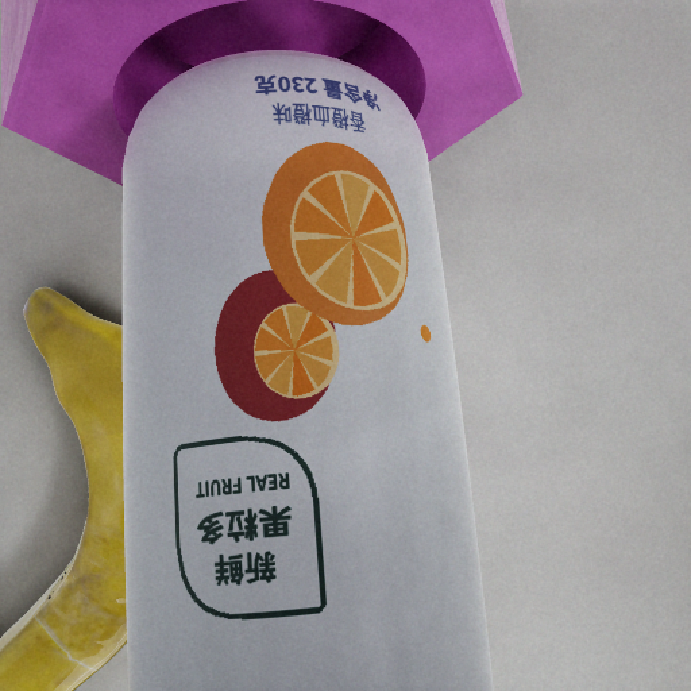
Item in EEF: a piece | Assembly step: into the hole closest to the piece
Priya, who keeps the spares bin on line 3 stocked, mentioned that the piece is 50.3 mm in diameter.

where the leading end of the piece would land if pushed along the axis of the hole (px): (274, 121)
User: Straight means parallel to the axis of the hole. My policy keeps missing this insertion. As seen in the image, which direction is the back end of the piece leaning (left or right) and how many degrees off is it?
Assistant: Left, 2 degrees
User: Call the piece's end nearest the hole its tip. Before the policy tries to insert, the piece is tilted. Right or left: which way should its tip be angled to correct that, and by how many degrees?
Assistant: Left, 2 degrees
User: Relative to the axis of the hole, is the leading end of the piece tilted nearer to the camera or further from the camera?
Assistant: further
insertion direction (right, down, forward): [-0.12, -0.97, 0.22]
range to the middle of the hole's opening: 11.7 cm
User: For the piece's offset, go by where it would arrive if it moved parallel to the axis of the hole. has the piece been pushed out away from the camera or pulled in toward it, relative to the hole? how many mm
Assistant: pushed out away from the camera, 3 mm
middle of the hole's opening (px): (274, 112)
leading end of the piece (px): (275, 129)
